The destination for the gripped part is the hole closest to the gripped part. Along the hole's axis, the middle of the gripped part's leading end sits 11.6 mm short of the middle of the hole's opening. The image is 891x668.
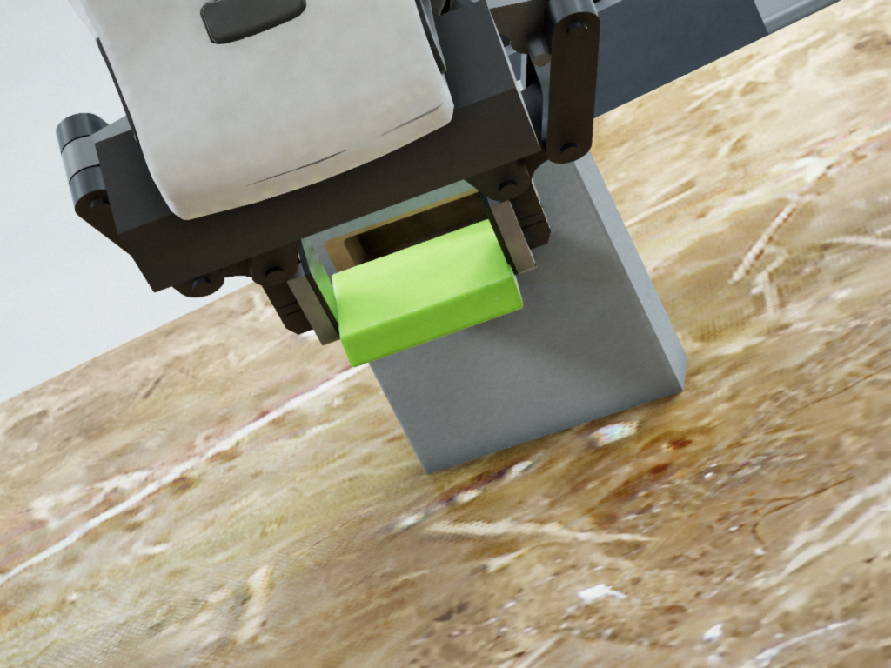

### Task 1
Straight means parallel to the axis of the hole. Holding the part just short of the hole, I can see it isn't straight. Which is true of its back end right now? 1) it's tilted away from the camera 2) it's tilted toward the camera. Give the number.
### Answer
2
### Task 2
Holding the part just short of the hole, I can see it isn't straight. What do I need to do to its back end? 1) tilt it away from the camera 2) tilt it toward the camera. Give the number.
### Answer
1
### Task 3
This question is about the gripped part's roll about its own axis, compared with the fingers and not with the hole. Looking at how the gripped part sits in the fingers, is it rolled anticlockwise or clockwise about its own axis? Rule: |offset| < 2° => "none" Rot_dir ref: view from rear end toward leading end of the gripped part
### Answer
none
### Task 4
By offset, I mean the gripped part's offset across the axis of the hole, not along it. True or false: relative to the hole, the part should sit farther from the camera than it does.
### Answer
False
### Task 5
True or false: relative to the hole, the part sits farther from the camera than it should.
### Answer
True
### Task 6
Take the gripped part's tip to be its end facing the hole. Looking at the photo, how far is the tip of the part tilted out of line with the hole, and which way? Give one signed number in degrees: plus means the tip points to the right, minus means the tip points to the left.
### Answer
-9°
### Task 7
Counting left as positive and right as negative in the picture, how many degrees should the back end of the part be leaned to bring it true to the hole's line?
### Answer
9°
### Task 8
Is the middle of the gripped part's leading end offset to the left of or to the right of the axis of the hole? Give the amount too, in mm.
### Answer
left, 1 mm
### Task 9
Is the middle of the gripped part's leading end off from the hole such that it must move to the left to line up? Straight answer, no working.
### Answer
no
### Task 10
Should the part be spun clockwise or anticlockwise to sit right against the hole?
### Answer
anticlockwise
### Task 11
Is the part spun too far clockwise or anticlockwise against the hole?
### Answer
clockwise
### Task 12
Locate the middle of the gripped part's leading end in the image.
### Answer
(419, 259)
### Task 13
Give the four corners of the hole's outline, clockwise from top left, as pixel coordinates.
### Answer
(342, 239), (507, 181), (525, 217), (360, 275)
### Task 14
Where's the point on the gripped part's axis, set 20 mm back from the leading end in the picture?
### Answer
(423, 285)
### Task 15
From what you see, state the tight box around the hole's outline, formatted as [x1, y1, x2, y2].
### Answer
[342, 181, 525, 275]
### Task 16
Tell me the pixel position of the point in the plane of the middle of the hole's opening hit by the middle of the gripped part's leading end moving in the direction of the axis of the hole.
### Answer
(424, 240)
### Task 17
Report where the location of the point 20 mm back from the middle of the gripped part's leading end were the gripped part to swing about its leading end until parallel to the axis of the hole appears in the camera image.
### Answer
(409, 294)
